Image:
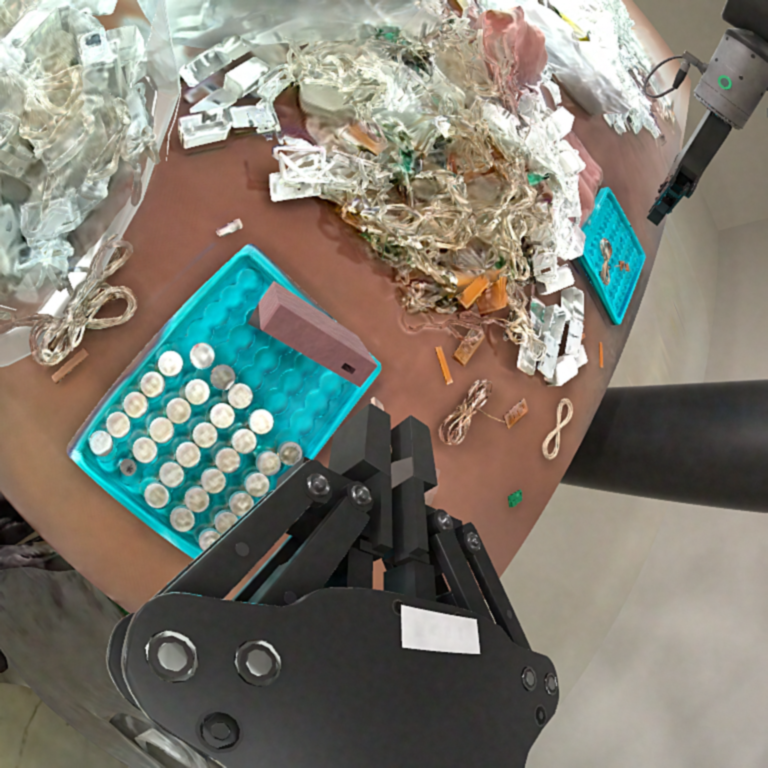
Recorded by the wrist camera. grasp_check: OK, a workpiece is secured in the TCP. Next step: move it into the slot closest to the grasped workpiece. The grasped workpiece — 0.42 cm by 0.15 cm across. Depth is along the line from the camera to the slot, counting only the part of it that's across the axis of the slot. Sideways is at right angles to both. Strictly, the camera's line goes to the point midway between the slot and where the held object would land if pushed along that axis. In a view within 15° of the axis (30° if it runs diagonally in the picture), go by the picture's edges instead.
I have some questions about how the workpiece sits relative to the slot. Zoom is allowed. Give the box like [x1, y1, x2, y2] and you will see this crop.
[310, 320, 410, 420]
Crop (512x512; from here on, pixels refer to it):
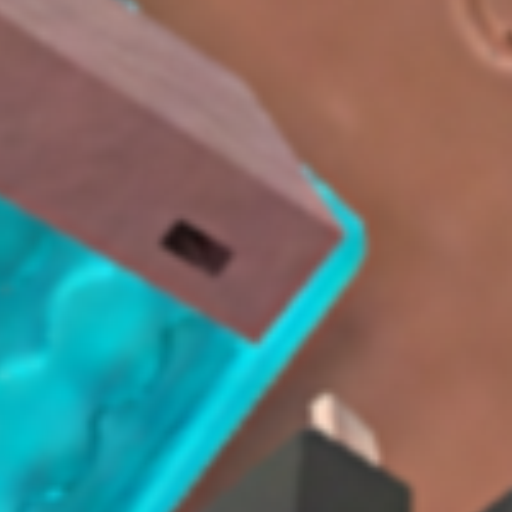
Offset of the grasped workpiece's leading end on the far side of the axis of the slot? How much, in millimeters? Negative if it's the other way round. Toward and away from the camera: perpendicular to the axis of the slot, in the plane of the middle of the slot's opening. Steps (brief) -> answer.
Leading end at (342, 418), slot at (197, 248)
Gap along the axis ≈ 20.0 mm
Pushed straight in, it lands at (251, 259)
Its miss has a component of 35.5 px away from the camera
Scale that way ≈ 12.95 px/mm
Offset = 35.5 / 12.95 = 2.7 mm
So: 2.7
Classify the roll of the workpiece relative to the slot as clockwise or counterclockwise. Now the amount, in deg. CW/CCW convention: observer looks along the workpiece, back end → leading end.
clockwise, 10°
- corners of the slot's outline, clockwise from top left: (178, 217), (236, 252), (215, 279), (157, 244)
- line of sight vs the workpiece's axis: 35°
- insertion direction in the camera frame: [-0.32, -0.49, 0.81]
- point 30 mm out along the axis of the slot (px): (333, 507)
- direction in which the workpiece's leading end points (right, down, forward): [-0.12, -0.53, 0.84]
